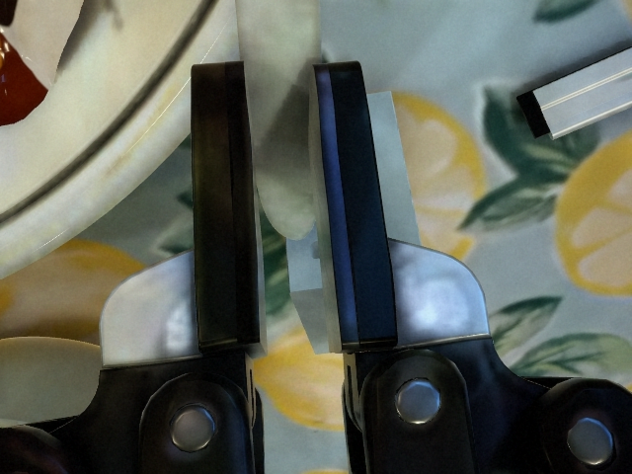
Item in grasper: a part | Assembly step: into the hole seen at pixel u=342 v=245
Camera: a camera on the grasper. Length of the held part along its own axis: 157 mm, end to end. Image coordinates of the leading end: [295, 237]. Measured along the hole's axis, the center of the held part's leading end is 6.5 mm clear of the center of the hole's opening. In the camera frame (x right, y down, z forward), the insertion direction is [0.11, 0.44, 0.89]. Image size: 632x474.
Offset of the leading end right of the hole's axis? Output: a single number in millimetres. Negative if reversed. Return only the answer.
-10
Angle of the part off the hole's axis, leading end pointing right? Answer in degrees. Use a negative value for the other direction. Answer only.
-5
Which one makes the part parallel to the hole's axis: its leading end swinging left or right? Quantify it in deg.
right, 5°
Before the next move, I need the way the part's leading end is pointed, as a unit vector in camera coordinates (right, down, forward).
[0.01, 0.45, 0.89]
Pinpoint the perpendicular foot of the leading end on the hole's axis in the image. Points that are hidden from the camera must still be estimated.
[340, 232]
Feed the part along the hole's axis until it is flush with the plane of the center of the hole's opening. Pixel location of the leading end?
[299, 250]
